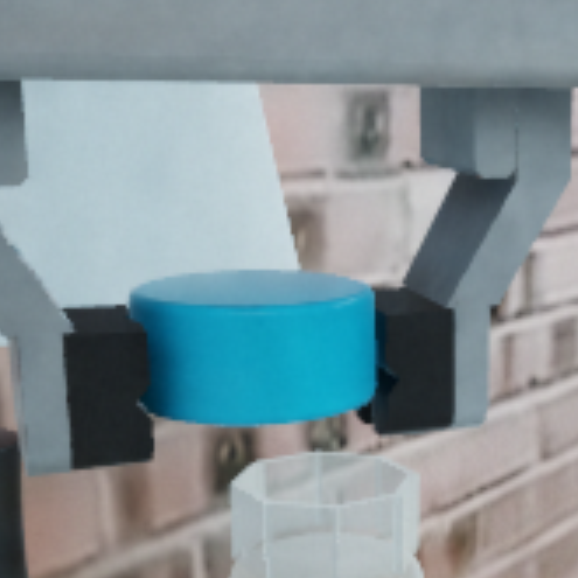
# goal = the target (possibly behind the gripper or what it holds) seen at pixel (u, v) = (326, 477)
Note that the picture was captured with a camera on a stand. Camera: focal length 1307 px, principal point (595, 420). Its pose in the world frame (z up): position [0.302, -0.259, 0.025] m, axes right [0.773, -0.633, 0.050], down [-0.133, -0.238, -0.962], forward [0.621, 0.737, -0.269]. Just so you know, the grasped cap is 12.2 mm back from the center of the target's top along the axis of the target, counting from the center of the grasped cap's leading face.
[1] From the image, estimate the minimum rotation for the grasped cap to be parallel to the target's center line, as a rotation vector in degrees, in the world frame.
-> [1, 1, 0]
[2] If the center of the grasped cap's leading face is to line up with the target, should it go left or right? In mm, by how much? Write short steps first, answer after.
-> Leading end at (258, 398), target at (326, 477)
Gap along the axis ≈ 12.2 mm
Pushed straight on, it lands at (259, 485)
Its miss has a component of 66.4 px left
Scale that way ≈ 7.5 px/mm
Offset = 66.4 / 7.5 = 8.9 mm
Answer: 8.9 mm right
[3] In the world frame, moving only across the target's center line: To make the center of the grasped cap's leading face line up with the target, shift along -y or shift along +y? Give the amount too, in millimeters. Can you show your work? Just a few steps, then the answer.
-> Move right ≈ 8.9 mm, along [0.89, -0.45, 0.00]
Move to the far side ≈ 2.6 mm, along [0.45, 0.89, 0.00]
y: 8.9 × -0.45 + 2.6 × 0.89 = -1.7 mm
Answer: 1.7 mm -y
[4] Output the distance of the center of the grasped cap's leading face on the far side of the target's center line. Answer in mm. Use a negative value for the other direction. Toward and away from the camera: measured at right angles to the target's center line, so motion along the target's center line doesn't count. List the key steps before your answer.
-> Leading end at (258, 398), target at (326, 477)
Gap along the axis ≈ 12.2 mm
Pushed straight on, it lands at (259, 485)
Its miss has a component of 6.1 px to the near side
Scale that way ≈ 2.31 px/mm
Offset = 6.1 / 2.31 = 2.6 mm
Answer: -2.6
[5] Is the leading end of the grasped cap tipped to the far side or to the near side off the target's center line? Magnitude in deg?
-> 1° to the near side
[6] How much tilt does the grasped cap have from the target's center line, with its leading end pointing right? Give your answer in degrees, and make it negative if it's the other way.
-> +1
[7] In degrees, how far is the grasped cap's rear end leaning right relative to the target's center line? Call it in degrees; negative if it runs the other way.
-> -1
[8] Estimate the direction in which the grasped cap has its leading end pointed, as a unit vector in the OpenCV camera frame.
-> [-0.03, 0.97, 0.26]
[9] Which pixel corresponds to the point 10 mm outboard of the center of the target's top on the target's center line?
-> (325, 408)
